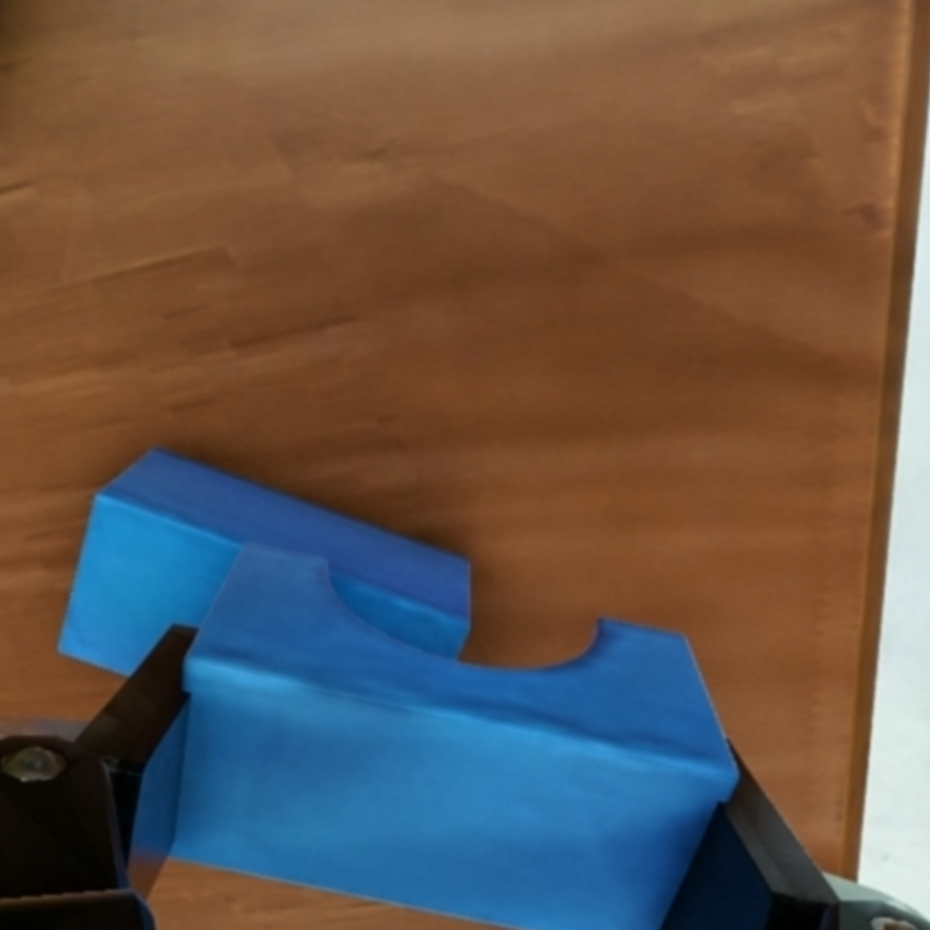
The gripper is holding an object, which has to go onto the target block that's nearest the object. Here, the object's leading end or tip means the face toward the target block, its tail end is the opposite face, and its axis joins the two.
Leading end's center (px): (443, 674)
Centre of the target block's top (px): (258, 640)
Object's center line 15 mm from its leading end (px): (439, 740)
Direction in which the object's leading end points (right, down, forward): [0.08, -0.44, 0.89]
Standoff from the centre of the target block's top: 11.9 mm
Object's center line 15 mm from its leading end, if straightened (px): (440, 732)
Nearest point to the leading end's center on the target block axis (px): (241, 676)
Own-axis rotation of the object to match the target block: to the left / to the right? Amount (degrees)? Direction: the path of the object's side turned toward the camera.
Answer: 8° right
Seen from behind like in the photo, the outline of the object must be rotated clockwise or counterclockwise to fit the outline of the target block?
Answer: clockwise
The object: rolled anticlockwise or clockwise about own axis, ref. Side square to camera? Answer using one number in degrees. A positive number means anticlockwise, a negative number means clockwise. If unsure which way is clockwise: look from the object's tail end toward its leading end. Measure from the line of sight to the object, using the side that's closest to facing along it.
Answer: -9
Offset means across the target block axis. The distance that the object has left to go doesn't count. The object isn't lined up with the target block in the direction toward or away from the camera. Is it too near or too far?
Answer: Too near
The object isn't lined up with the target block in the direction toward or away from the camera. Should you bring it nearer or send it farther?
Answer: Farther
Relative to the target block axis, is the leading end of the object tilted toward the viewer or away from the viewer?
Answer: Toward
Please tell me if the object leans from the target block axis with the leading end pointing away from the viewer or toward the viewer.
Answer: Toward
